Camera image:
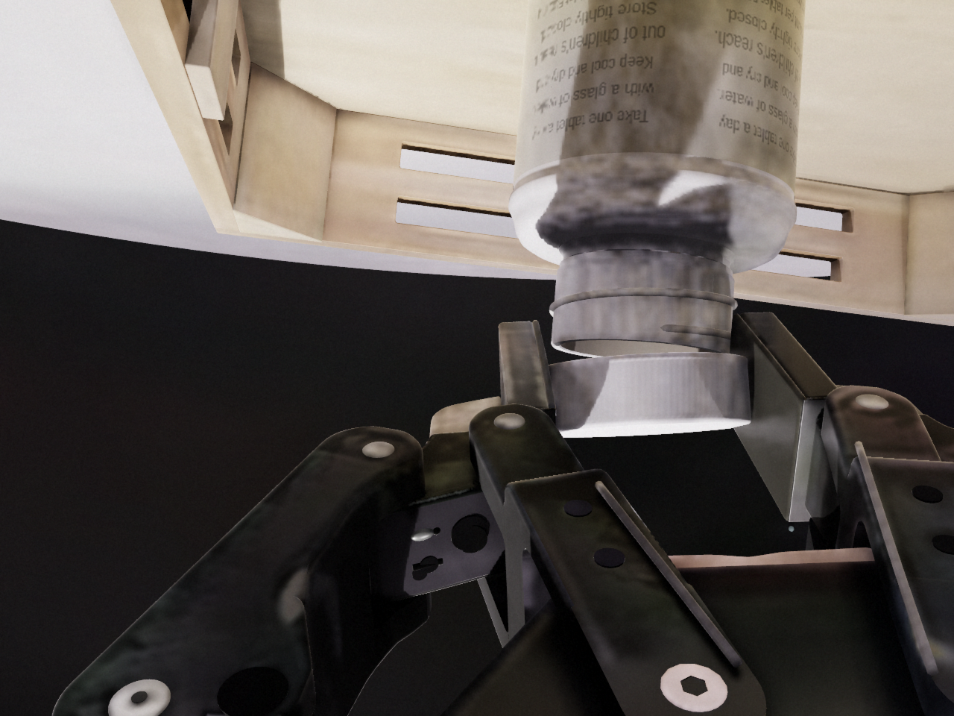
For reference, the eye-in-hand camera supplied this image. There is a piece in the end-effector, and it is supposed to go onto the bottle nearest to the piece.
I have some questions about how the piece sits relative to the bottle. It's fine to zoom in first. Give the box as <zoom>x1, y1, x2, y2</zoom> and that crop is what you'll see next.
<zoom>410, 150, 800, 540</zoom>
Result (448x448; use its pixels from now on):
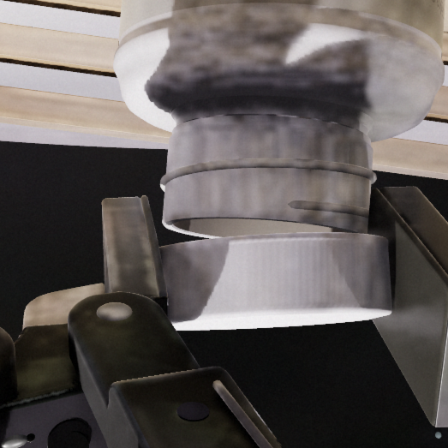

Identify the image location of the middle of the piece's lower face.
(260, 250)

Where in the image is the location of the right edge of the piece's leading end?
(389, 242)

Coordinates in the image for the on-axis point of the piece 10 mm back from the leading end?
(264, 313)

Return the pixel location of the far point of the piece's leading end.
(259, 263)

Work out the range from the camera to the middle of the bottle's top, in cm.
18.5 cm

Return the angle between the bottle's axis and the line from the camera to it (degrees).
82.8°

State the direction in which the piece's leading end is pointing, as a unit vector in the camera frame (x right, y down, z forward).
[-0.04, -0.99, 0.14]

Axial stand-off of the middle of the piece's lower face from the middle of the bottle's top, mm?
4.6 mm

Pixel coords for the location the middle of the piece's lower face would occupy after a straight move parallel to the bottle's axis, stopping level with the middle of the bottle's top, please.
(262, 222)

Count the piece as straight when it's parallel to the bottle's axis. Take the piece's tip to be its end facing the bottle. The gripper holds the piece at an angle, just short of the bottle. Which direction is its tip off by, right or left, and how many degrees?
Left, 7.7 degrees

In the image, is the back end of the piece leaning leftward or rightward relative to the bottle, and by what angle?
Rightward, 7.7°

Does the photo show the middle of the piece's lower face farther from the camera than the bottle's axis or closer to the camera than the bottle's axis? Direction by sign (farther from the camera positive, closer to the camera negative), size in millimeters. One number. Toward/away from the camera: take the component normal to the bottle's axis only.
-12.9
